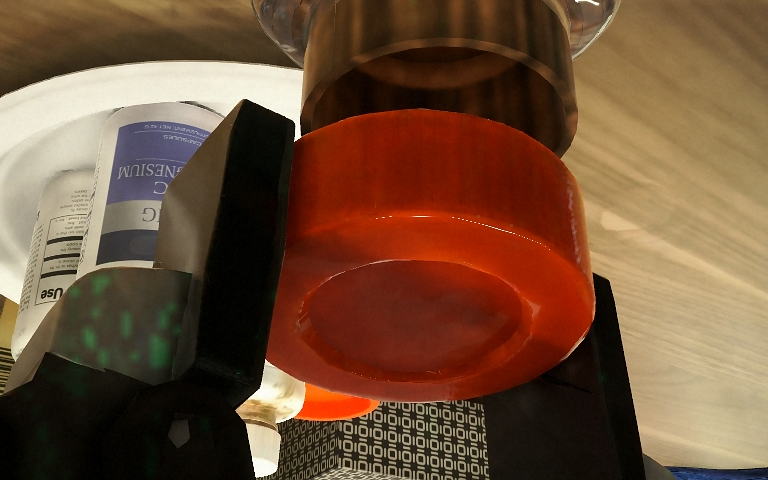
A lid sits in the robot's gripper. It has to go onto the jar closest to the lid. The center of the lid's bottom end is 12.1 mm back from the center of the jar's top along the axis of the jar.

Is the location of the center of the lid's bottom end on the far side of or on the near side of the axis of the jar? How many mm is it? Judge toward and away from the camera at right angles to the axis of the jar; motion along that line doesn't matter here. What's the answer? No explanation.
Far side, 4 mm

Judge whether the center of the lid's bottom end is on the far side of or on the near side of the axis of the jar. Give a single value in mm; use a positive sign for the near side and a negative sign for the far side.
-4

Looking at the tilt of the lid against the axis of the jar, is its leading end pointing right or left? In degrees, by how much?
0°

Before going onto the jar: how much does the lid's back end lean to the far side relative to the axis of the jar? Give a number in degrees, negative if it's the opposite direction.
-7

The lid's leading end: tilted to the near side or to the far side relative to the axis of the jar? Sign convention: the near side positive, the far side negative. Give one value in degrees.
-7
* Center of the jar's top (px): [437, 132]
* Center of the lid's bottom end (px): [414, 226]
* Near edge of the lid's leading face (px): [410, 106]
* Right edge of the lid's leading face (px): [583, 224]
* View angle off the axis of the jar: 54°
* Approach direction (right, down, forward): [0.01, -0.87, 0.49]
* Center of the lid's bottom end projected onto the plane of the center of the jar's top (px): [413, 150]
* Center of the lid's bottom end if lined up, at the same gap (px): [439, 210]
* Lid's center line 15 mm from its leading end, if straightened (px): [414, 331]
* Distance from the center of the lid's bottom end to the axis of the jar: 5 mm
